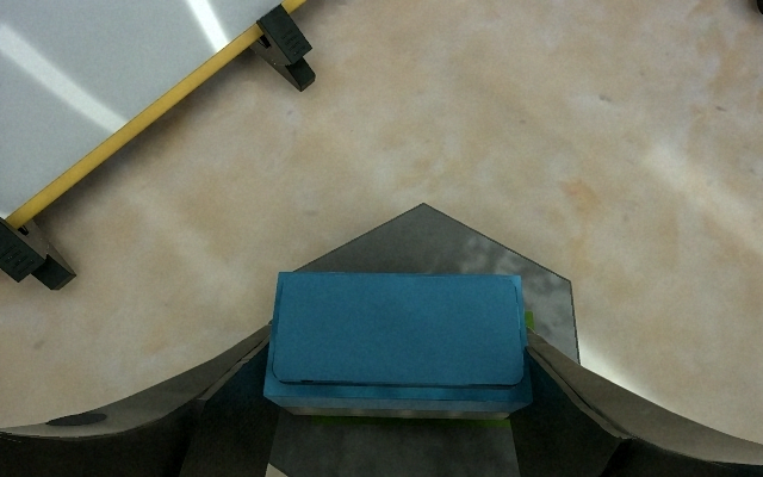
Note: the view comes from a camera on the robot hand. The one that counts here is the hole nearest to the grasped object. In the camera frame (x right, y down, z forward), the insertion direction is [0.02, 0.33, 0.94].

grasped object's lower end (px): (397, 364)
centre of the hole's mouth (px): (425, 365)
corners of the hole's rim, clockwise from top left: (330, 315), (520, 317), (528, 420), (325, 416)
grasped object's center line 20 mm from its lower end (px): (397, 349)
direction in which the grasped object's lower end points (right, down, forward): [0.03, 0.44, 0.90]
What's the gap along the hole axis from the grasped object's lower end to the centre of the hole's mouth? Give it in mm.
Unclear from nearly end-on: about 3 to 20 mm. A look from the side would settle it.
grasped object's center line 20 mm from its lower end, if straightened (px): (398, 358)
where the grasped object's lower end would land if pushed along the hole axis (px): (397, 365)
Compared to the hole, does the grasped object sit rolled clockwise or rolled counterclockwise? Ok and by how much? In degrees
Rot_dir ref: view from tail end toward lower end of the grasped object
0 deg
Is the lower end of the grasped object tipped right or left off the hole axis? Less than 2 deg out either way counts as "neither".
neither
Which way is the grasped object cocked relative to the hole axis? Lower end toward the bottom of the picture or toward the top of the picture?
down
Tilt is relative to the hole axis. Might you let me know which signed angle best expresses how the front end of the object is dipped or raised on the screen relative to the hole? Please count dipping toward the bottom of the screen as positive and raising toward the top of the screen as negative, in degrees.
+7°
